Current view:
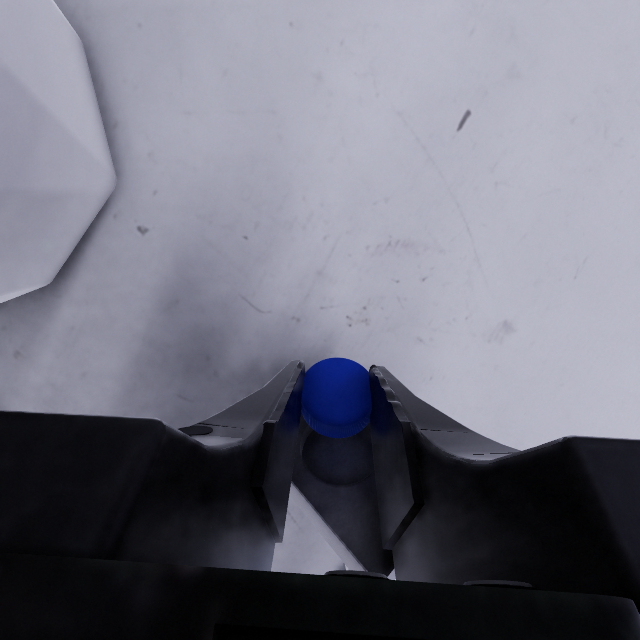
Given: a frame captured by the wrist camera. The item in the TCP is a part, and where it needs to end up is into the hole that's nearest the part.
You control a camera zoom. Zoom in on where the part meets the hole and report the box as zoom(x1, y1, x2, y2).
zoom(240, 330, 450, 540)
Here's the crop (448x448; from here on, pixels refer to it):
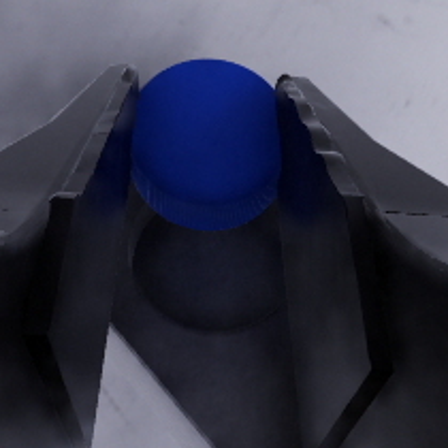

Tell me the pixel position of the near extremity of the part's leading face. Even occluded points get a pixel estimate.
[211, 231]

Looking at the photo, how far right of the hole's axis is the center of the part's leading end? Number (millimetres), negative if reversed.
-0.2

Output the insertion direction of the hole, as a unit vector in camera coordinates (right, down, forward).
[0.07, 0.75, 0.66]

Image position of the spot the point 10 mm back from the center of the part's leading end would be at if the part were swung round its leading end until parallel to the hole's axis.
[204, 123]

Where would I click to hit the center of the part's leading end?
[206, 154]

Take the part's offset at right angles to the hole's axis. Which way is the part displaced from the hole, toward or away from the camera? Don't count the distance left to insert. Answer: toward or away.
away

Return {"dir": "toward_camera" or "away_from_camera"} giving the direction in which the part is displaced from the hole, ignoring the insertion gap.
{"dir": "away_from_camera"}

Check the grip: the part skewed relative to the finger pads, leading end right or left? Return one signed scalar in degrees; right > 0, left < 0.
0

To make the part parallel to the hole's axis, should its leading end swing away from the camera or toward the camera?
Toward

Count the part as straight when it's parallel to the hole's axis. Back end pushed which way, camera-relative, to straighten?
Away from the camera.

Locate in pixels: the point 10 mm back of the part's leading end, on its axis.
[208, 129]

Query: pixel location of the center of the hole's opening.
[213, 244]

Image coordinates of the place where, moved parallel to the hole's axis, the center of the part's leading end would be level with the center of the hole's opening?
[209, 186]

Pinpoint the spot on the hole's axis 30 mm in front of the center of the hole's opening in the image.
[207, 153]
